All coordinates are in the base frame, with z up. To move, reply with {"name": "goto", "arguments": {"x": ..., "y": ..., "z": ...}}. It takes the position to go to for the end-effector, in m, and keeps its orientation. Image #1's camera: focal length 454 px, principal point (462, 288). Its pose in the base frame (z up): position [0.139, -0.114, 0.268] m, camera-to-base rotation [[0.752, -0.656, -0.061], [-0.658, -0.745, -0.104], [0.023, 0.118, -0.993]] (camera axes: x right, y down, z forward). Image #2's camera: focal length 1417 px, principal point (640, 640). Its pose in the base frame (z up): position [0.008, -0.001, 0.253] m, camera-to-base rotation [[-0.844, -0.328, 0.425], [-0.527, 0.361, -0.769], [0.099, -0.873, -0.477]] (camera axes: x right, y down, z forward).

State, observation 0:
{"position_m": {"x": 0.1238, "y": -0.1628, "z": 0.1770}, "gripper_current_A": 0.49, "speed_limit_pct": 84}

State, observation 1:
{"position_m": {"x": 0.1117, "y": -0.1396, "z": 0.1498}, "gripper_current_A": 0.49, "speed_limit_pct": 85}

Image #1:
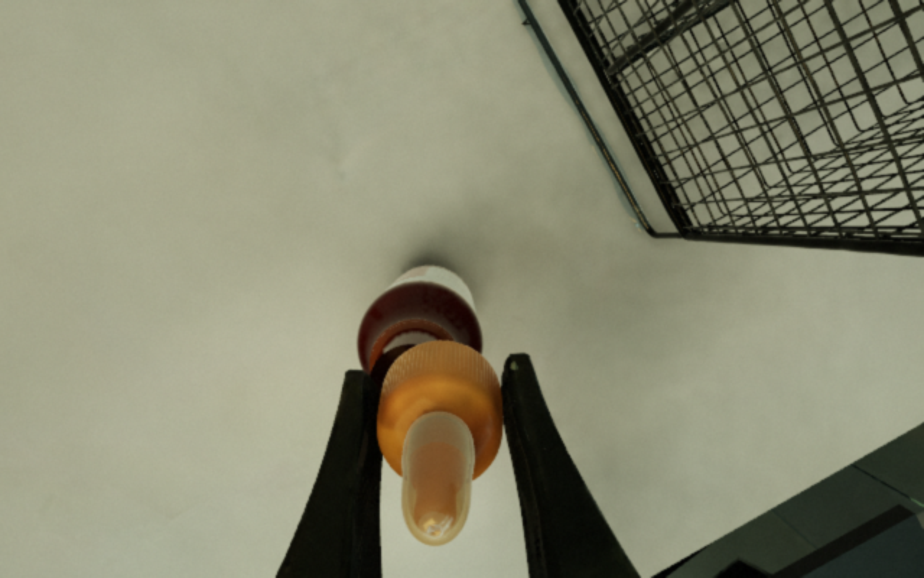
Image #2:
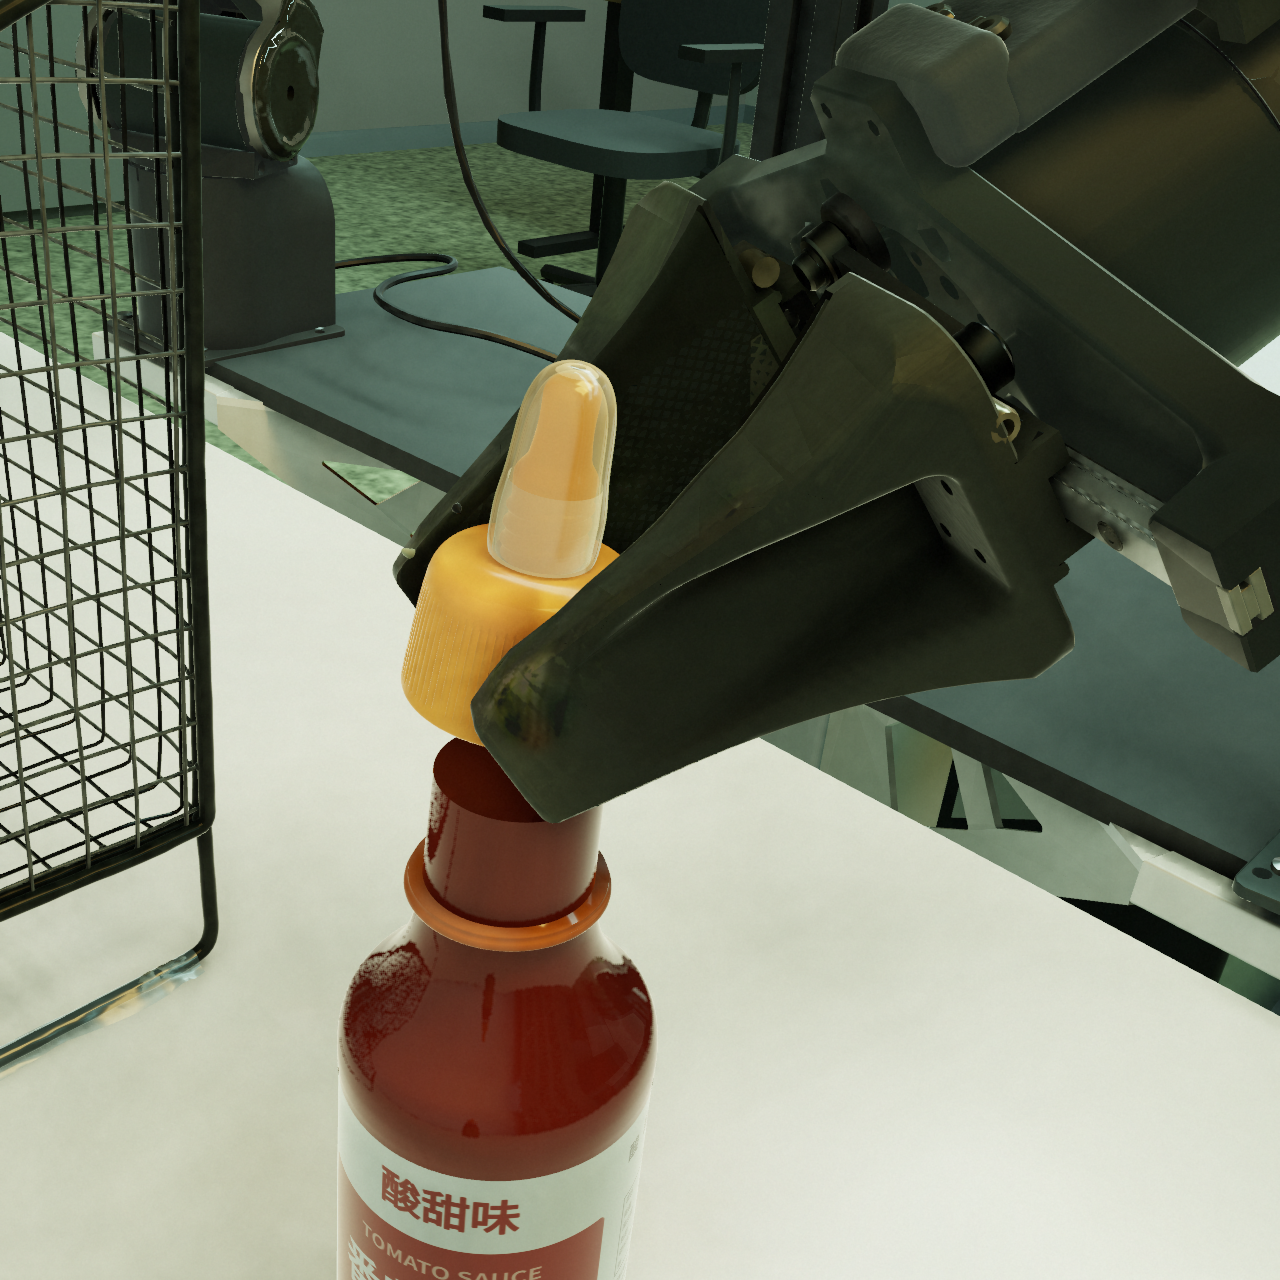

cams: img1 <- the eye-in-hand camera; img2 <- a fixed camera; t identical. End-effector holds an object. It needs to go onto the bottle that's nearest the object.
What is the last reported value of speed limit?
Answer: 85%
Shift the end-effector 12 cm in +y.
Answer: {"name": "goto", "arguments": {"x": 0.1117, "y": -0.0196, "z": 0.1498}}
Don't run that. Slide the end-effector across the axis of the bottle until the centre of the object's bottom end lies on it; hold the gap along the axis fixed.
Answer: {"name": "goto", "arguments": {"x": 0.1053, "y": -0.1332, "z": 0.1498}}
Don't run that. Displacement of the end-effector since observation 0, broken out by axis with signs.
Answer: {"x": -0.0121, "y": 0.0232, "z": -0.0272}
